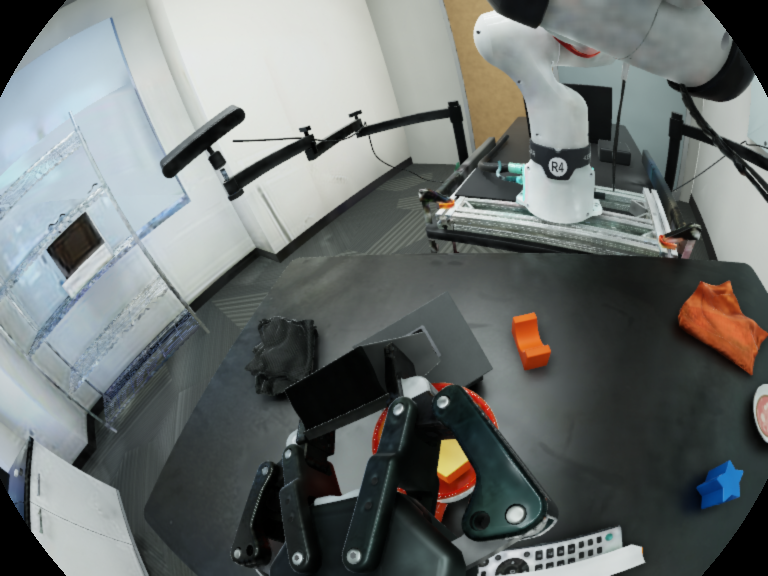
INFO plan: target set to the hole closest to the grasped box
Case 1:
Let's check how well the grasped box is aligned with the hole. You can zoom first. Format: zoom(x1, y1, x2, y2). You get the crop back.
zoom(320, 230, 540, 450)
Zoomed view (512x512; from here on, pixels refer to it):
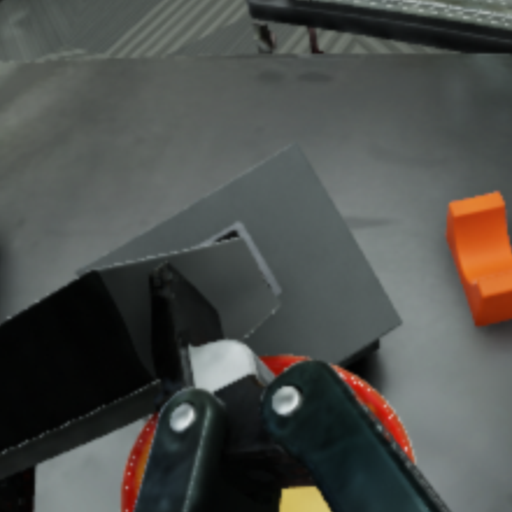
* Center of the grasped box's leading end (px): (202, 303)
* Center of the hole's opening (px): (197, 293)
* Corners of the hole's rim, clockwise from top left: (121, 293), (236, 227), (274, 292), (159, 358)
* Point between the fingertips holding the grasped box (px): (83, 334)
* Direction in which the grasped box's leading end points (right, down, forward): [0.35, 0.09, 0.93]
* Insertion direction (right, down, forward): [0.11, 0.15, 0.98]
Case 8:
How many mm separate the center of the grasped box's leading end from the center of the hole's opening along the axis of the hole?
Can't tell exactly when looking along the axis: about 0 to 26 mm. A look from the side would help.
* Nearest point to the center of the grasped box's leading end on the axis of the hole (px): (195, 298)
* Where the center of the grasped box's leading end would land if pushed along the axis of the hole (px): (204, 298)
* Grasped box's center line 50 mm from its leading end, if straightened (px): (198, 319)
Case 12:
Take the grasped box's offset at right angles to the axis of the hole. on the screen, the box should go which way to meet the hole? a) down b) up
b
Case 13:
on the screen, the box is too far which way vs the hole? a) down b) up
a
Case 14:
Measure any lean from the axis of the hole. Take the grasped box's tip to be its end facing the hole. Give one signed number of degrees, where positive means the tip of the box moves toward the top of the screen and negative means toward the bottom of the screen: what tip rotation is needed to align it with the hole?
-3.1
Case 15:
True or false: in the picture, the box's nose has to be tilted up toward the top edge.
False
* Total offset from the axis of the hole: 3 mm
